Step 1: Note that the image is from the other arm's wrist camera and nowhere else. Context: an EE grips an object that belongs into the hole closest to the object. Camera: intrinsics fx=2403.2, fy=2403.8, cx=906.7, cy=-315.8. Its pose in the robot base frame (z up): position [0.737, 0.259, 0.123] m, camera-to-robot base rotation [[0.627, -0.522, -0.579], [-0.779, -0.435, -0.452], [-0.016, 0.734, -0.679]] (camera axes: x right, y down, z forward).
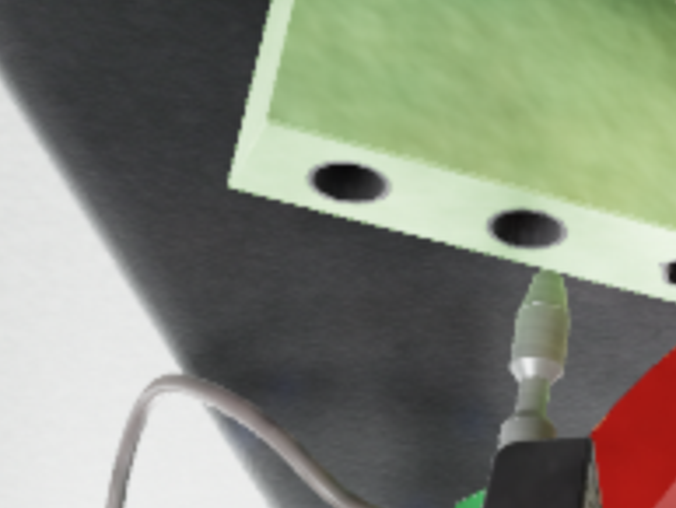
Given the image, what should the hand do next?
Move the object 3.3 mm to the left. Then push it straight in.

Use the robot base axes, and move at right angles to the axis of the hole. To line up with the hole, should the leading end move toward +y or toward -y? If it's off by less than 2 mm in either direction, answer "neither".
+y

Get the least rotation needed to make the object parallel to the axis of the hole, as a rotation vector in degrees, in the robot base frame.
[0, 0, 0]

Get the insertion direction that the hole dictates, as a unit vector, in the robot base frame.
[0.00, 0.00, -1.00]

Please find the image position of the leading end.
[549, 275]

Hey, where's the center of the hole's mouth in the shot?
[526, 229]

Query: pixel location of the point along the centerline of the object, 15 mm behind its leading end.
[533, 397]

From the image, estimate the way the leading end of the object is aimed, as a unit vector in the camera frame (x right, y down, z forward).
[0.02, -0.74, 0.67]

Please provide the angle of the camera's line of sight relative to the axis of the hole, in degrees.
61°

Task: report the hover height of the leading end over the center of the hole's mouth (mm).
6.0 mm

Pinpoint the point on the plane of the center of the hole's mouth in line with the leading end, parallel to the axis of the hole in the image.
[555, 229]

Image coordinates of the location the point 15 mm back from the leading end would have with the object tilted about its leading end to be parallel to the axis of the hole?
[533, 396]
